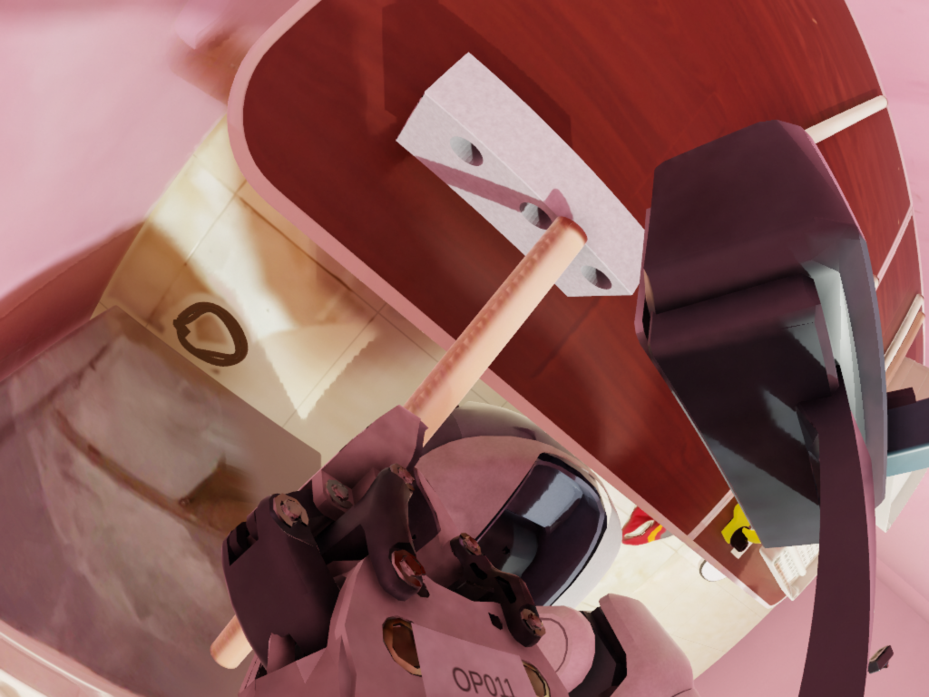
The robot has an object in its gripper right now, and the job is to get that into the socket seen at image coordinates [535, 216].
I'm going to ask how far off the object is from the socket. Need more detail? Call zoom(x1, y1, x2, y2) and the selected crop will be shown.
zoom(480, 150, 710, 380)
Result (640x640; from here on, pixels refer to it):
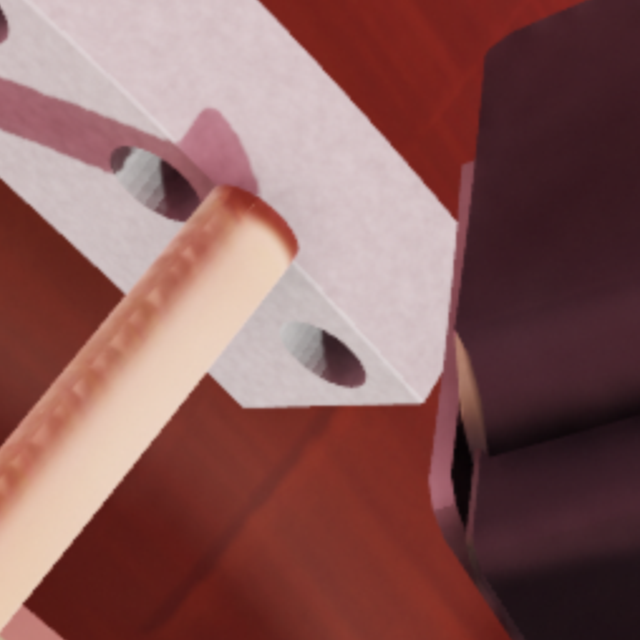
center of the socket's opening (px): (155, 184)
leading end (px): (254, 223)
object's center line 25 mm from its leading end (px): (152, 349)
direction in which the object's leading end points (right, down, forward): [0.63, -0.77, 0.09]
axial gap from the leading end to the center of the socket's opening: 3 mm
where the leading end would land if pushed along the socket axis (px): (263, 210)
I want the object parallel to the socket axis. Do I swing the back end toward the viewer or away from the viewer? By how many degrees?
3° toward
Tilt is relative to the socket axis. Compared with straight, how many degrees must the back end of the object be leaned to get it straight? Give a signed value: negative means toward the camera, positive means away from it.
-3°
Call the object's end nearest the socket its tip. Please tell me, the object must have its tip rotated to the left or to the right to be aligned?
To the left.
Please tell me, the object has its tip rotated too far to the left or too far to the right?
Too far to the right.
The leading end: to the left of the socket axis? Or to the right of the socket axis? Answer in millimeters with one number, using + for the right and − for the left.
15
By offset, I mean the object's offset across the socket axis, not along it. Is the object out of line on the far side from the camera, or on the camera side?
On the camera side, 14 mm.
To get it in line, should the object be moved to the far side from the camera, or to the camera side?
To the far side from the camera, 14 mm.
